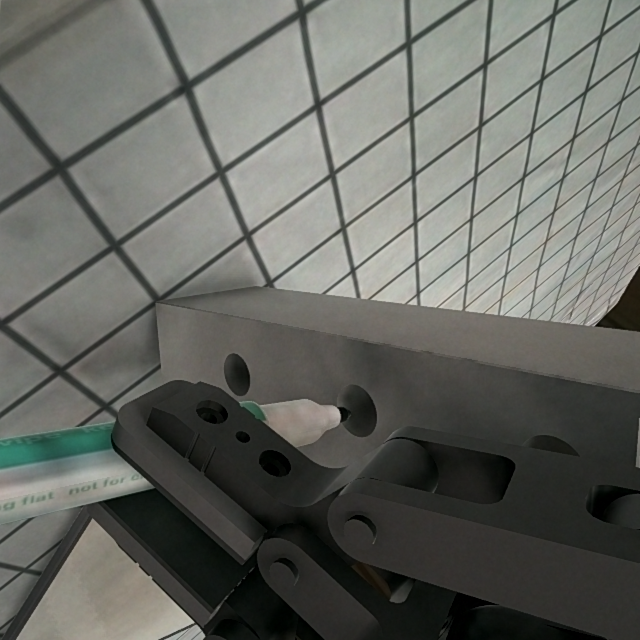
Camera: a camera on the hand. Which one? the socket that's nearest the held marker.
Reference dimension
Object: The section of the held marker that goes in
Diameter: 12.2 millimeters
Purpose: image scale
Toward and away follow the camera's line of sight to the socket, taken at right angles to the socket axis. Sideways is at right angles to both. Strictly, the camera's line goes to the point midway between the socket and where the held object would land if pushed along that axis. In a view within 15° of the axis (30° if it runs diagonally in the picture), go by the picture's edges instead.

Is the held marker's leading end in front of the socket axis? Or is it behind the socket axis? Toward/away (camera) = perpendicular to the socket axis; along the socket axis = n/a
behind
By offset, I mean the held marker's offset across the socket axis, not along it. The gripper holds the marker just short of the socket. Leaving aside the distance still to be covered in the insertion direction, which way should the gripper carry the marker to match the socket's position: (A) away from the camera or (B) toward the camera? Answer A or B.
B
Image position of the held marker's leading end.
[349, 412]
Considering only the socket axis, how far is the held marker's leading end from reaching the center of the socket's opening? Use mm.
0.4 mm
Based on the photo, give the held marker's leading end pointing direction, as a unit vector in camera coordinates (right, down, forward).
[0.73, -0.03, 0.68]
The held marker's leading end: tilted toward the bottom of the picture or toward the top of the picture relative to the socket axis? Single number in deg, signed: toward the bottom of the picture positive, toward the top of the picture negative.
7
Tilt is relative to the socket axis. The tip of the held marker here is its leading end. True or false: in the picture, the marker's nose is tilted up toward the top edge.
False
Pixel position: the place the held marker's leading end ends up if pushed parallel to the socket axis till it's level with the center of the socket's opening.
[350, 412]
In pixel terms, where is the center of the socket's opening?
[356, 410]
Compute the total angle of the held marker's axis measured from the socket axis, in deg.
8 degrees
